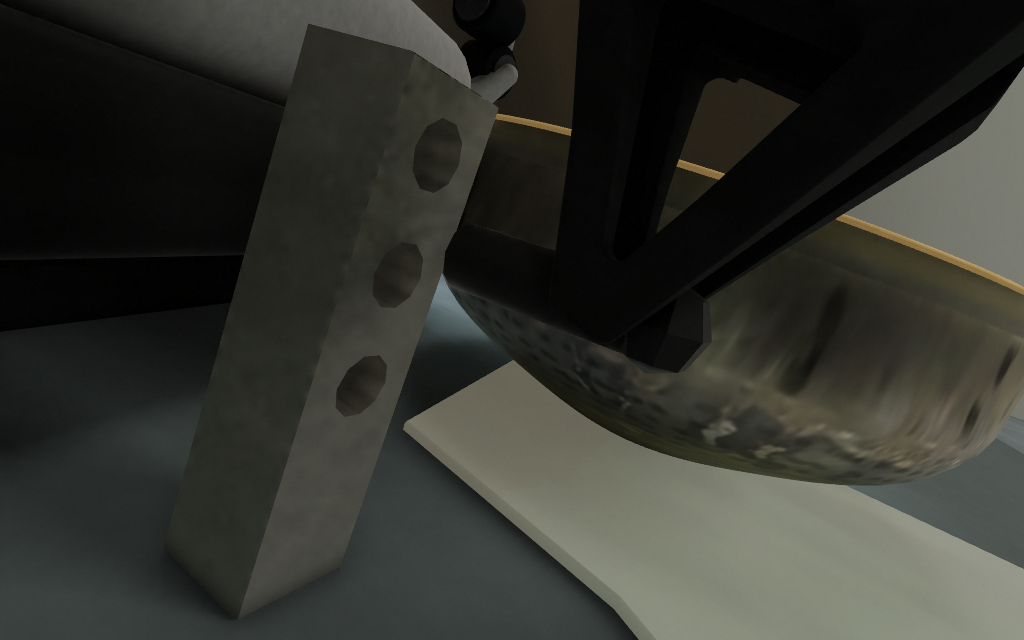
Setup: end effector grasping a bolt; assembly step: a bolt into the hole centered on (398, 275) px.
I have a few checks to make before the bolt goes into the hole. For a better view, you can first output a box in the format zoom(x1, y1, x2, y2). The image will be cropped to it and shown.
zoom(370, 50, 770, 450)
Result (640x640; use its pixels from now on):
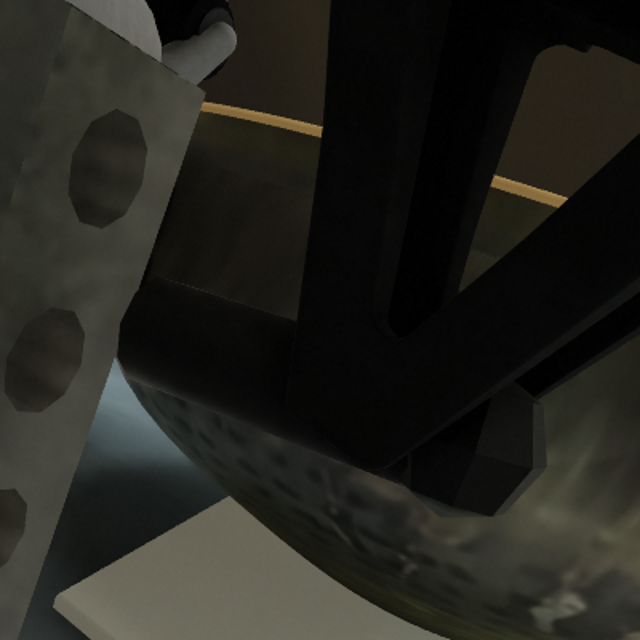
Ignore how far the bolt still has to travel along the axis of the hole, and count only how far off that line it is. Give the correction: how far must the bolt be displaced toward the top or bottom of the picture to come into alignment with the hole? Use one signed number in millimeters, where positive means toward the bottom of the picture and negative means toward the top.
+11.1 mm
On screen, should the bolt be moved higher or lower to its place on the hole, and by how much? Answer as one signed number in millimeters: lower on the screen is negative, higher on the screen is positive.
-11.1 mm
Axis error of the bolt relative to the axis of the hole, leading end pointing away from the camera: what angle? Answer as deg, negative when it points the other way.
1
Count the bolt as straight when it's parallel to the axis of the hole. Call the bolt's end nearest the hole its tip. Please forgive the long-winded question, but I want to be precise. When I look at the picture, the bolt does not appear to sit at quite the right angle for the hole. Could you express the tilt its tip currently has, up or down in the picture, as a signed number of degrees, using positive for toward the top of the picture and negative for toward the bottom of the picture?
-4°
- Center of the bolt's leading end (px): (151, 329)
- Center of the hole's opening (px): (46, 361)
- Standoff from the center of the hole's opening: 15.6 mm
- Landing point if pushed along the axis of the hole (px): (72, 294)
